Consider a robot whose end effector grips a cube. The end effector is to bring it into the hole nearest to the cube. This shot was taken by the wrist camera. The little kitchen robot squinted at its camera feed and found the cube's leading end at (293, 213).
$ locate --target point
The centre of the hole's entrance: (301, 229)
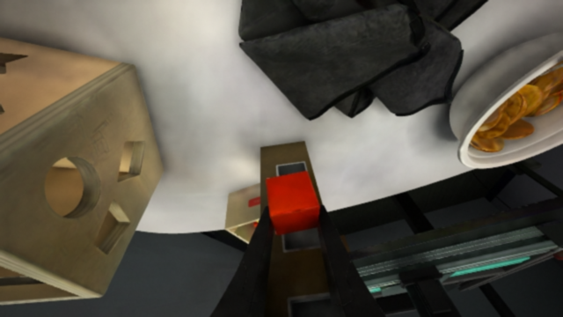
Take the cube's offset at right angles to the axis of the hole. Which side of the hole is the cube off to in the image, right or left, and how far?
Left, 5.2 mm

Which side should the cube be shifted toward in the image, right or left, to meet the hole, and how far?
Right, 5.2 mm

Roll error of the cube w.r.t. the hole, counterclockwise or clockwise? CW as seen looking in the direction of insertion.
Counterclockwise

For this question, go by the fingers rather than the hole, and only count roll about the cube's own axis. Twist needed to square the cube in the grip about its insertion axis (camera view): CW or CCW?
CW

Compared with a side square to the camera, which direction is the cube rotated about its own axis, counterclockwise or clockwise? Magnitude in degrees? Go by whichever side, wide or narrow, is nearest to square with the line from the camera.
Counterclockwise, 5°
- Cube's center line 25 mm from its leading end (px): (290, 194)
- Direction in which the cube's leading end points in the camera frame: [0.11, 0.70, 0.71]
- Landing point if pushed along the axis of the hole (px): (295, 230)
